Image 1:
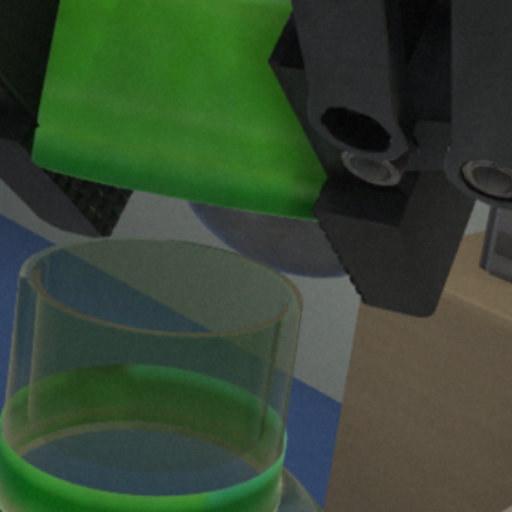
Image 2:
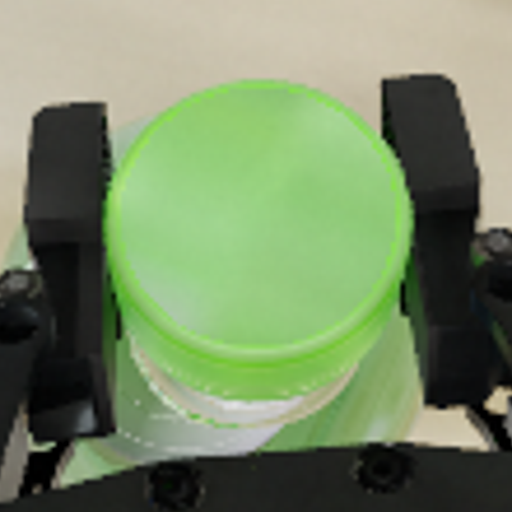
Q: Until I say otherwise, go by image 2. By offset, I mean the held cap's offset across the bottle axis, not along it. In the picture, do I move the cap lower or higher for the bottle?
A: Move it lower in the picture.

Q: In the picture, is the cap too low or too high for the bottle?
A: It's too high in the picture.

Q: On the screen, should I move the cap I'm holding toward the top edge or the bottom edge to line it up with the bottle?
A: bottom

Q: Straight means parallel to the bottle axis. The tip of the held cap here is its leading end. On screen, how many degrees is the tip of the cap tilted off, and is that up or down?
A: 13°, down

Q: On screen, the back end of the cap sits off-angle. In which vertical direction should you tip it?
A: Down

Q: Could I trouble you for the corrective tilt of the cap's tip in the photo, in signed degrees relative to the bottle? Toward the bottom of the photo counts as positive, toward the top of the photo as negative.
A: -13°

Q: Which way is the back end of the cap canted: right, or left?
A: It's canted left.

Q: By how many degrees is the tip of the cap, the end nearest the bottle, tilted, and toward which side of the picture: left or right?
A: 5° to the right

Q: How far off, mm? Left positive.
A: 0.6 mm
